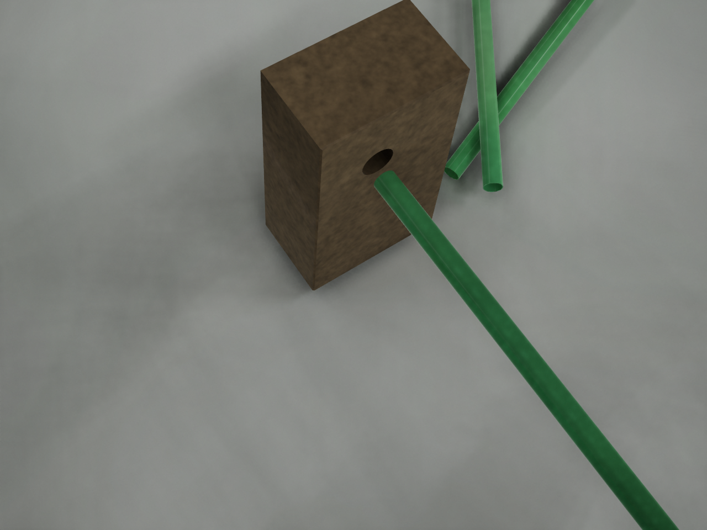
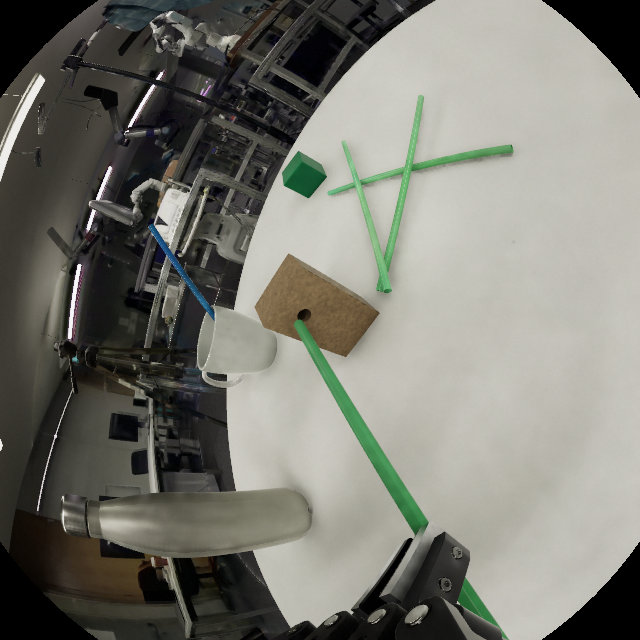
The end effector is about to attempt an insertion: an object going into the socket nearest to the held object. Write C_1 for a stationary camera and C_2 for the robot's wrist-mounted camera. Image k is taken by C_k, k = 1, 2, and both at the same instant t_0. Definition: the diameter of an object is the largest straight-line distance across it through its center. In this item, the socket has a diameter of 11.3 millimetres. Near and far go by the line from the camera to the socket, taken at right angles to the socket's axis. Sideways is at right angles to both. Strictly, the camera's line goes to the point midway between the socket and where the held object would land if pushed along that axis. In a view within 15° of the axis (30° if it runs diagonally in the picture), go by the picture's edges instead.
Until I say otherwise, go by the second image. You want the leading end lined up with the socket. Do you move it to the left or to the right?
right

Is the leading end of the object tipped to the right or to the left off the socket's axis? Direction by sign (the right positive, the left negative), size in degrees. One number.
2

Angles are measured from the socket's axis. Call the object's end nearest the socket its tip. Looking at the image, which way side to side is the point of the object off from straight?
Right

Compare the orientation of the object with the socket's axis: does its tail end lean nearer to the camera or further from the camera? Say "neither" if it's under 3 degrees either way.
neither

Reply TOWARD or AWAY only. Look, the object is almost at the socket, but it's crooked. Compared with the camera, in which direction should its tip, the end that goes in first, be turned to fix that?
TOWARD

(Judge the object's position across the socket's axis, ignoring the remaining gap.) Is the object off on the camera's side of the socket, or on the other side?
the camera's side

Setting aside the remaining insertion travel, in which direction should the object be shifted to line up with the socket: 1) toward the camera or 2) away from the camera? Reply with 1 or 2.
2
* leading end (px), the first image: [384, 179]
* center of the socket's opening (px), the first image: [377, 162]
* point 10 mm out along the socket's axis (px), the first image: [396, 186]
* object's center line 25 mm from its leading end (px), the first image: [433, 241]
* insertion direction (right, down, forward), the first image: [-0.56, -0.75, 0.35]
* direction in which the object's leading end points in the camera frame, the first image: [-0.55, -0.74, 0.40]
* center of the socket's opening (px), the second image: [304, 315]
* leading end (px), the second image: [298, 323]
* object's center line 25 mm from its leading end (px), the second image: [310, 344]
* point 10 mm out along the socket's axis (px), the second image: [309, 322]
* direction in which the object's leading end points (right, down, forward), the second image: [-0.37, -0.52, 0.78]
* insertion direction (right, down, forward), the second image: [-0.41, -0.52, 0.75]
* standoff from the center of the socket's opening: 9 mm
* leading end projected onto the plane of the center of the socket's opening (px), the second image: [294, 317]
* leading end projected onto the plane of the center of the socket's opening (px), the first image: [366, 157]

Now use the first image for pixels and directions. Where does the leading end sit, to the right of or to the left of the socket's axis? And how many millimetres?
2 mm left

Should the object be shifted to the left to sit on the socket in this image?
No

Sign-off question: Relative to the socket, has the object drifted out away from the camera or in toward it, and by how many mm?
In toward the camera, 8 mm
